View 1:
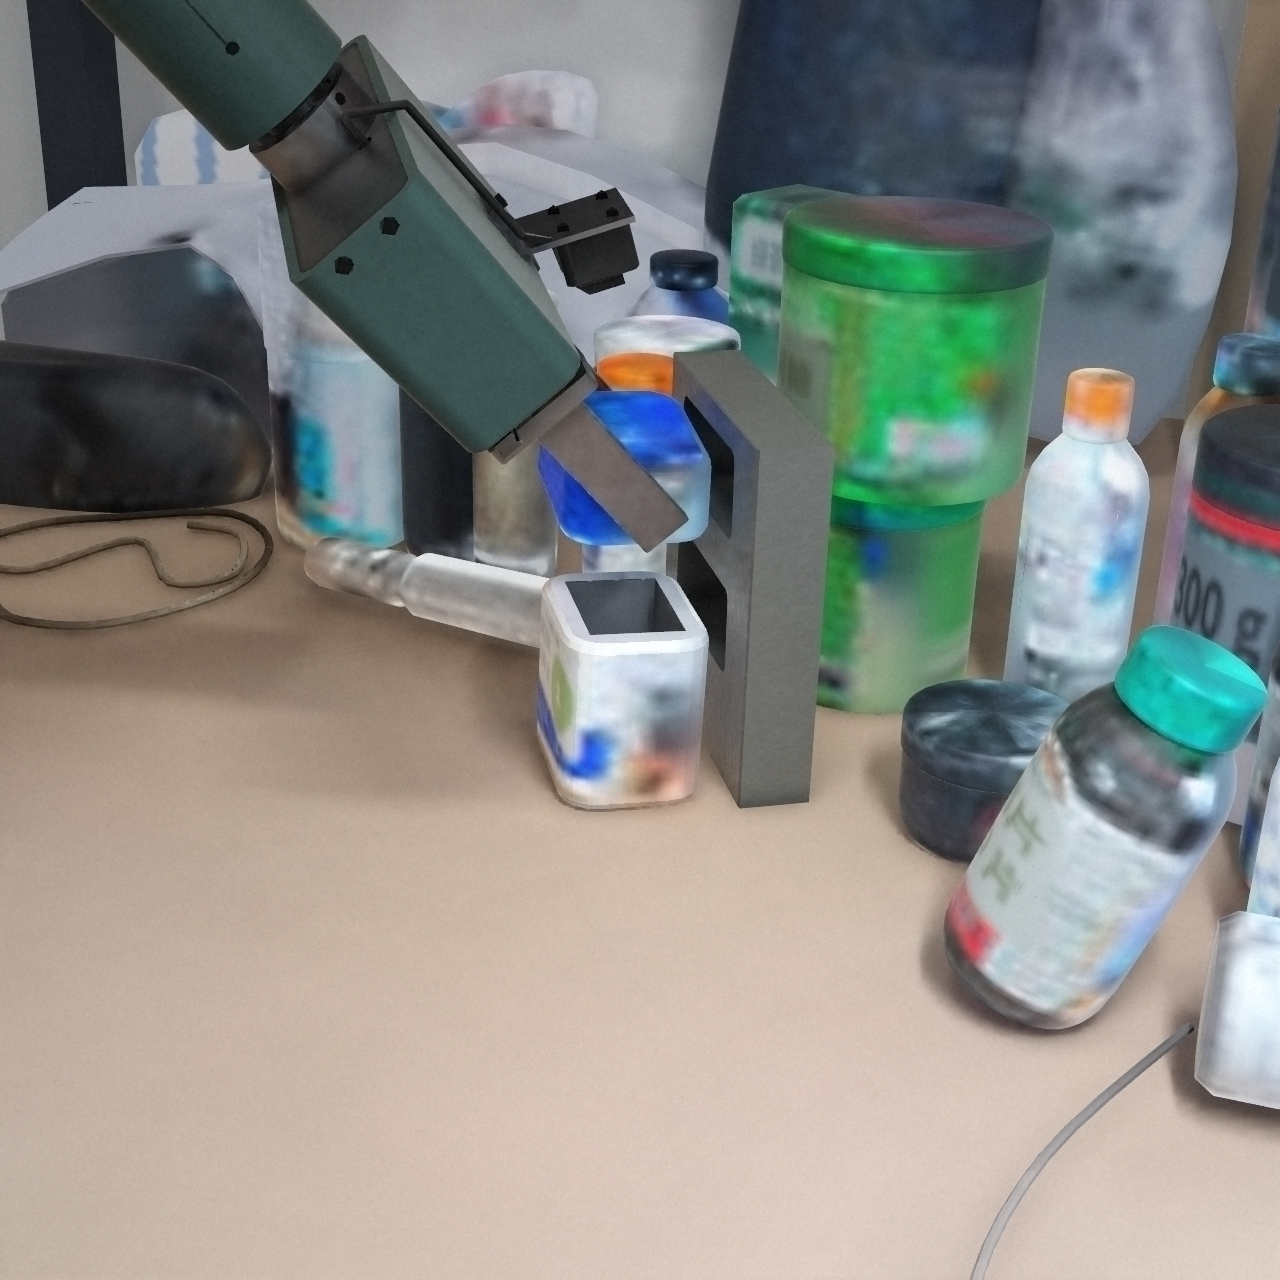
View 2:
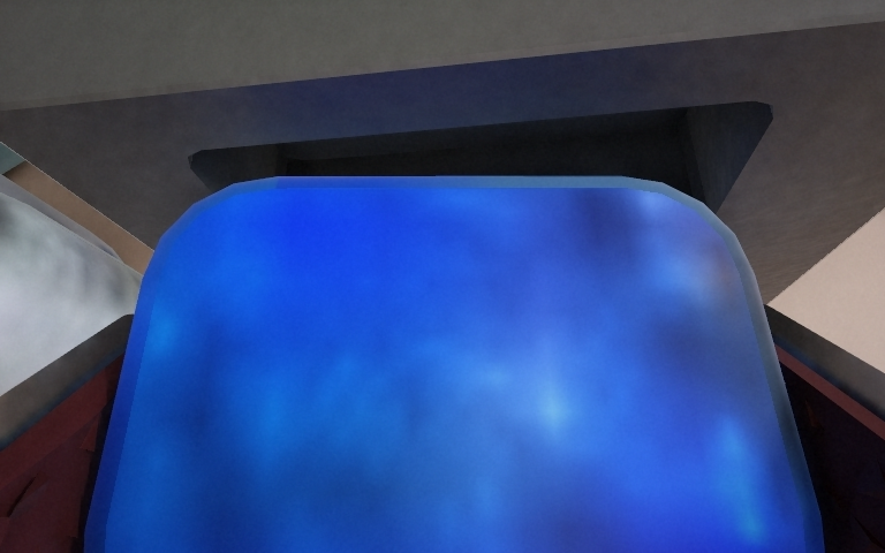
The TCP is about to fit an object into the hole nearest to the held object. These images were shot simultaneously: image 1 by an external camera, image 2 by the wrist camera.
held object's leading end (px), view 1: (694, 462)
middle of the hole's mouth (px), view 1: (706, 465)
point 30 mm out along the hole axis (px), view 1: (620, 469)
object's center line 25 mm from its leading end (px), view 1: (623, 467)
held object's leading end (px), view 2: (446, 222)
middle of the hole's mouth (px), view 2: (472, 199)
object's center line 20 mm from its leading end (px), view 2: (449, 371)
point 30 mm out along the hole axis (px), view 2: (481, 428)
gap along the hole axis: 3 mm
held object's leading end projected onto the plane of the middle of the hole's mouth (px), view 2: (446, 201)
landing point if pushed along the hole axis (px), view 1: (704, 461)
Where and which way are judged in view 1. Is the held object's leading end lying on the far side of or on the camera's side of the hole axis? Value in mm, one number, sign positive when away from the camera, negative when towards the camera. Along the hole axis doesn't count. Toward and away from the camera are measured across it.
3
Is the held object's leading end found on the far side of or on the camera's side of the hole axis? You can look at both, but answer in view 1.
far side
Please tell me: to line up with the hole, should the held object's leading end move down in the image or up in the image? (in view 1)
down
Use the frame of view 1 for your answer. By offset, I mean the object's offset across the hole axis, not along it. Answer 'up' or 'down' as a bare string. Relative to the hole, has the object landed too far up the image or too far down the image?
up
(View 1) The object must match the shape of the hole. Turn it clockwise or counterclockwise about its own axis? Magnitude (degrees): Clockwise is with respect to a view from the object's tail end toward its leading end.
8° counterclockwise
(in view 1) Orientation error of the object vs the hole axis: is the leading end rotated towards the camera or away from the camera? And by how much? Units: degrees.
0°
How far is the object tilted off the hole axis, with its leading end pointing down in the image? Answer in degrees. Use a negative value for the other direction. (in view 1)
-1
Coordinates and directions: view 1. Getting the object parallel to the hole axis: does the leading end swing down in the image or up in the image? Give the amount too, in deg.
1° down
